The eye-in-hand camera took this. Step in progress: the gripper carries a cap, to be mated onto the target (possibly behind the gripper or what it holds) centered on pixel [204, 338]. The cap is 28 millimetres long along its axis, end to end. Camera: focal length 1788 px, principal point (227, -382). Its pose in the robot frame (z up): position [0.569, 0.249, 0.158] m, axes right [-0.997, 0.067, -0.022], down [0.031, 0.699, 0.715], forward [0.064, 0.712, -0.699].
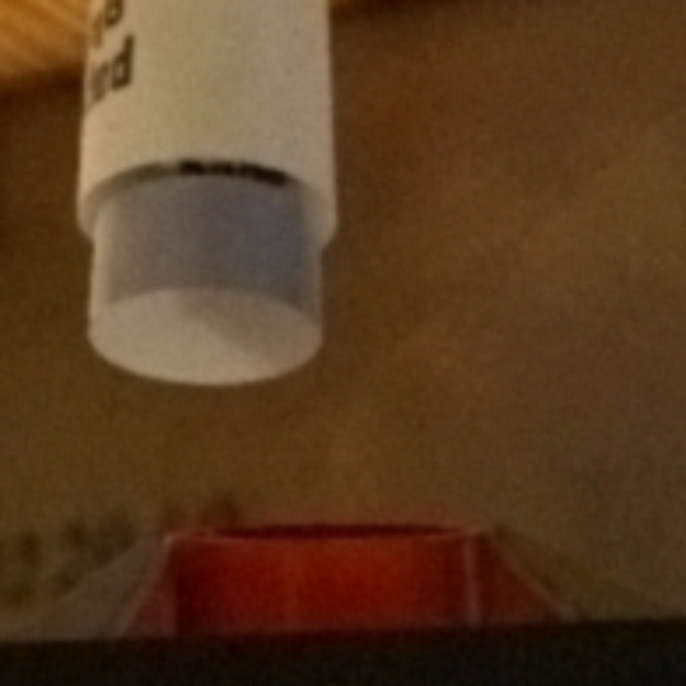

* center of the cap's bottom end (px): (326, 531)
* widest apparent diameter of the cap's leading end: 321 px
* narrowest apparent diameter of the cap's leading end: 17 px
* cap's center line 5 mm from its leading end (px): (328, 599)
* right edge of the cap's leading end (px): (486, 529)
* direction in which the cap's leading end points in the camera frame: [-0.01, -0.91, 0.41]
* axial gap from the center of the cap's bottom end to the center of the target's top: 19 mm
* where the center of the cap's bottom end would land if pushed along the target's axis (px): (322, 311)
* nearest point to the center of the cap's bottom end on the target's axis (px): (197, 554)
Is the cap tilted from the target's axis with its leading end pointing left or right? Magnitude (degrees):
left, 2°
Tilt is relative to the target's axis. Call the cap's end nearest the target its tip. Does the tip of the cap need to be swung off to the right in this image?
Yes.
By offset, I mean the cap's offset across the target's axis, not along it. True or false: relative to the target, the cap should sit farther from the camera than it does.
True
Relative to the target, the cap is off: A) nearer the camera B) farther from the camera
A
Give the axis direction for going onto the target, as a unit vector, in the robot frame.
[0.00, 0.00, -1.00]
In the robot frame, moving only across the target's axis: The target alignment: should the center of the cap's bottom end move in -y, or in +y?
+y
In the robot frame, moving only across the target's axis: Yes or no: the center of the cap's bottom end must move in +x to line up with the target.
yes
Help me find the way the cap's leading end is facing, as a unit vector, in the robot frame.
[0.01, -0.34, -0.94]
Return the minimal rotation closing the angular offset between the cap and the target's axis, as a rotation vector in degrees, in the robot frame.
[20, 1, 0]
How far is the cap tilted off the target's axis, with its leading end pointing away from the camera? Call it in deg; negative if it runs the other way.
-20
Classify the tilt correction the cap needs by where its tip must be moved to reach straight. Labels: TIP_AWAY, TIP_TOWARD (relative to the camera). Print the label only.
TIP_AWAY
